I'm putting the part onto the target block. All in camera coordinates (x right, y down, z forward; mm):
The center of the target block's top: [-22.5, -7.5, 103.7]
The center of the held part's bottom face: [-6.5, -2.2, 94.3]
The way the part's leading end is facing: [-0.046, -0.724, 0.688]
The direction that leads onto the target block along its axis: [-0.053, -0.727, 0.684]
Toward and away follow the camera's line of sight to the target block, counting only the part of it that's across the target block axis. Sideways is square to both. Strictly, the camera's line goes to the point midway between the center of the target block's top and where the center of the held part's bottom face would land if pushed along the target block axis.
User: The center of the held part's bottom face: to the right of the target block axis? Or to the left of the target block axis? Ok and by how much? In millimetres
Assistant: 15 mm right
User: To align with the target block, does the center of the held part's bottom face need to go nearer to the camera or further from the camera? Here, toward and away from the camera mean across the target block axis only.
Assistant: further
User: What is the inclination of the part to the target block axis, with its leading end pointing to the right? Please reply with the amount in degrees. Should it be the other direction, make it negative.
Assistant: 0.5
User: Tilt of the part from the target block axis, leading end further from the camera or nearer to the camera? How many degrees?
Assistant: 0.2° further
